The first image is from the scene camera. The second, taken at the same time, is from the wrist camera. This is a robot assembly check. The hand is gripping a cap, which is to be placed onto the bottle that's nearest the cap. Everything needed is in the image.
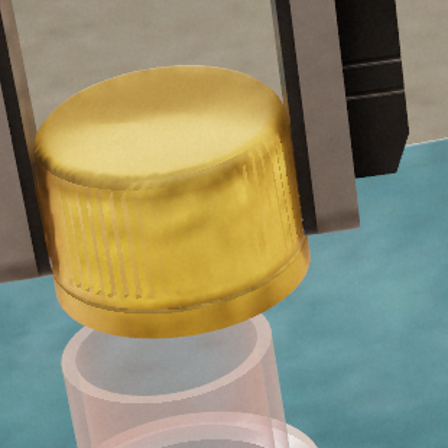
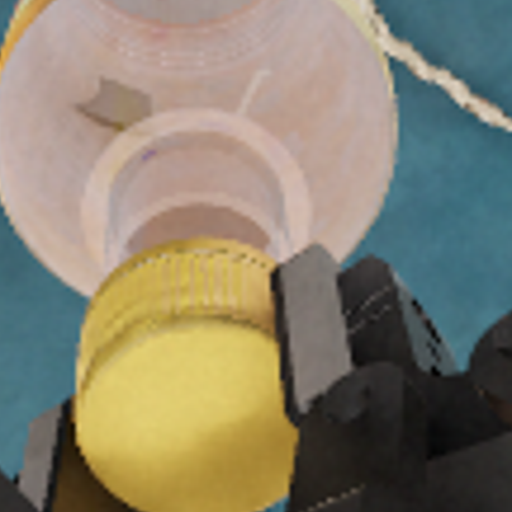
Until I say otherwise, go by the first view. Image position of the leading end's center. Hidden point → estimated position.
[182, 270]

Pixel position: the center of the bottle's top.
[166, 346]

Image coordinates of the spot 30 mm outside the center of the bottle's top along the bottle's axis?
[129, 121]

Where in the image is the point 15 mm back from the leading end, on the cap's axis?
[164, 160]

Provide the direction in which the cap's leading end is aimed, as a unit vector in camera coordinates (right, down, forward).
[0.14, 0.85, 0.51]

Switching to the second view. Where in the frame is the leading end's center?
[200, 344]

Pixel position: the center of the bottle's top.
[199, 279]

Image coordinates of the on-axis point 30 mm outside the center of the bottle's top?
[202, 400]

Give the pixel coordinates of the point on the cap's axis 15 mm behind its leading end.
[200, 404]

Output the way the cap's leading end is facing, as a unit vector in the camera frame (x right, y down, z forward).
[0.03, -0.41, 0.91]

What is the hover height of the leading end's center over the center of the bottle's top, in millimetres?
7.3

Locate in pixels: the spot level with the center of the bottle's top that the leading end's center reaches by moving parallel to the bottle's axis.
[199, 317]

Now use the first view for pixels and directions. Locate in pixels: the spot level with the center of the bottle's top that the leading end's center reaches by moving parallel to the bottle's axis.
[191, 323]

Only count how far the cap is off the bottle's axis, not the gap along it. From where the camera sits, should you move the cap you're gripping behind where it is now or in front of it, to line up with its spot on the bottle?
In front

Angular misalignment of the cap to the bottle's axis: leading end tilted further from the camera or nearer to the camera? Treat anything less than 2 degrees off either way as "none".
none

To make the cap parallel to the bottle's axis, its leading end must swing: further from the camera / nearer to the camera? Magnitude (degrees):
1 degree nearer

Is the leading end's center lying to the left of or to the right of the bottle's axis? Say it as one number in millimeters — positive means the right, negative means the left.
+3.4

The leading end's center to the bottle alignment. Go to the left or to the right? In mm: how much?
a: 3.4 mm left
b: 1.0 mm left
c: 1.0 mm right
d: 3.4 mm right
a
